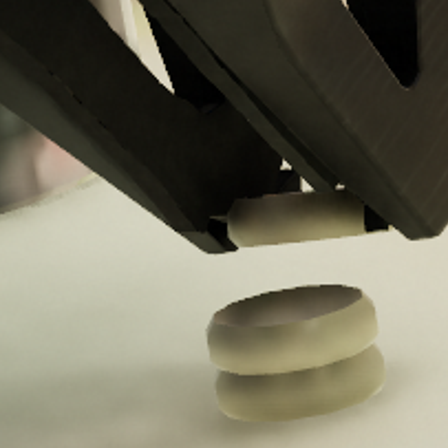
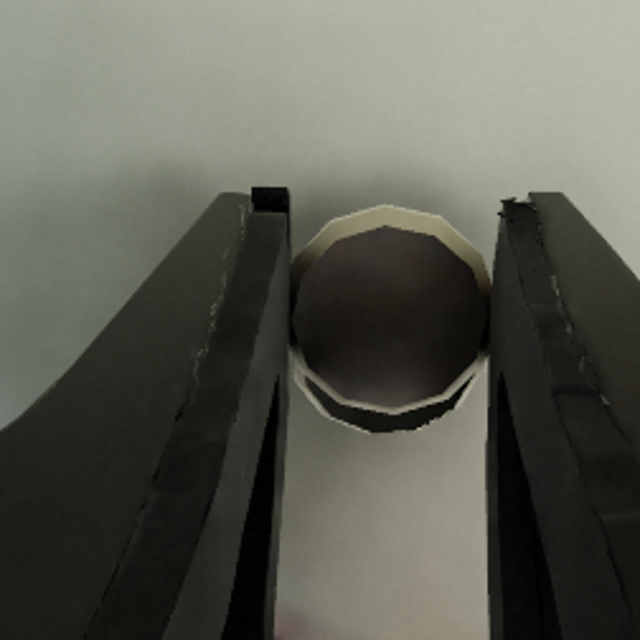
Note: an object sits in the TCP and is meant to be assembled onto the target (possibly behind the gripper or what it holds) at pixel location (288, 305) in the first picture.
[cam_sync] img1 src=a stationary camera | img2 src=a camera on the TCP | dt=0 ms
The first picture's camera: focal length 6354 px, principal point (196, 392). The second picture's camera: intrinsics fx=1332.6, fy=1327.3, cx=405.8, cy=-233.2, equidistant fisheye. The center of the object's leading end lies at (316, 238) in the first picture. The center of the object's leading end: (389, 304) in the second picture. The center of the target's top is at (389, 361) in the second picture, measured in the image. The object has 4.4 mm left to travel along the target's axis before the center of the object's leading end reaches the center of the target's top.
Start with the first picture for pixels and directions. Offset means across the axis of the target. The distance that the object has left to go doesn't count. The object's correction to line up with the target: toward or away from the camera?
Toward

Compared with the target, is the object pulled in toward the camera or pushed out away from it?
Pushed out

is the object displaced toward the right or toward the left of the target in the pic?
toward the right

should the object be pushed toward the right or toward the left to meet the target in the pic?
toward the left

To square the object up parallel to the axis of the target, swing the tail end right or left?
Left

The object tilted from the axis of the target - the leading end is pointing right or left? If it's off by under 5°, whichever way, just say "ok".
ok

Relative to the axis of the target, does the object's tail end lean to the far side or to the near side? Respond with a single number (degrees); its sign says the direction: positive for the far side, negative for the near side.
11
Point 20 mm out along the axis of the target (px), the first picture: (252, 97)
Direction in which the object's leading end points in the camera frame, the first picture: [0.11, 0.99, 0.04]
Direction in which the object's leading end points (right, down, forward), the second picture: [-0.02, 0.16, 0.99]
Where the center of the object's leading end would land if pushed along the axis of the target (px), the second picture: (385, 281)
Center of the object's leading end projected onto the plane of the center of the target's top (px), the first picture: (324, 283)
